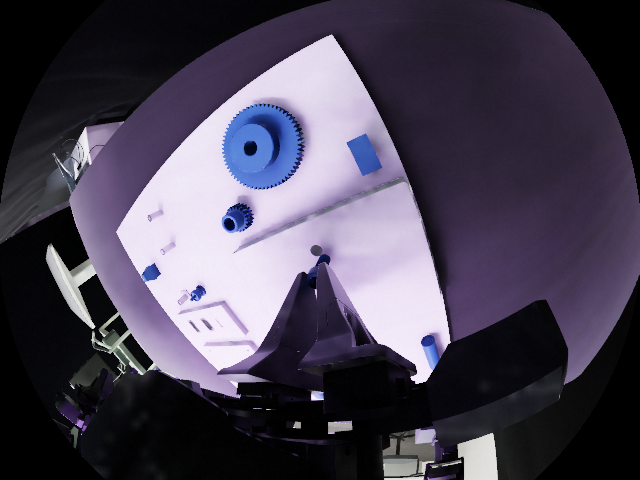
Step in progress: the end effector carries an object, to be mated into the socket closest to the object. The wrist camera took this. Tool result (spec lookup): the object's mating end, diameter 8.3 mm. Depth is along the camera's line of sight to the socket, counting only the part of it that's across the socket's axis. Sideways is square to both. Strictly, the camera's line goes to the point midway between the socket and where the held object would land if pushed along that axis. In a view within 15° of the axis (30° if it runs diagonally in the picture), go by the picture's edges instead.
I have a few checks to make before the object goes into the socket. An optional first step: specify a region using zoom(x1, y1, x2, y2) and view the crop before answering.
zoom(280, 200, 380, 300)
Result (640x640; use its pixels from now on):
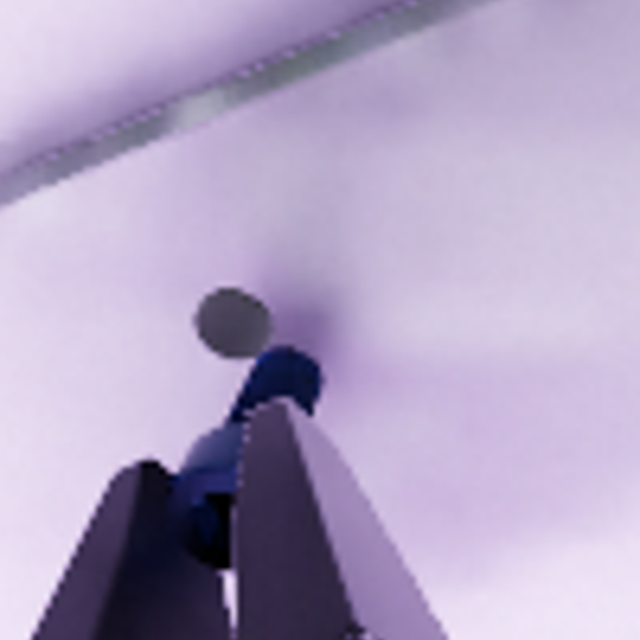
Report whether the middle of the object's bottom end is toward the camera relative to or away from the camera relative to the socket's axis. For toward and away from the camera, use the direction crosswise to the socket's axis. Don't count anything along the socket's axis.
away
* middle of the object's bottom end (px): [287, 377]
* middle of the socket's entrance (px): [233, 325]
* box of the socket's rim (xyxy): [194, 289, 272, 360]
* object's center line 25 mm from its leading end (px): [233, 501]
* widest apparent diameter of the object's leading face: 75 px
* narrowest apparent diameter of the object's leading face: 63 px
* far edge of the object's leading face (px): [273, 406]
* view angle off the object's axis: 31 degrees
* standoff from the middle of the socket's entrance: 2.0 mm
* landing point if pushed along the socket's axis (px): [290, 368]
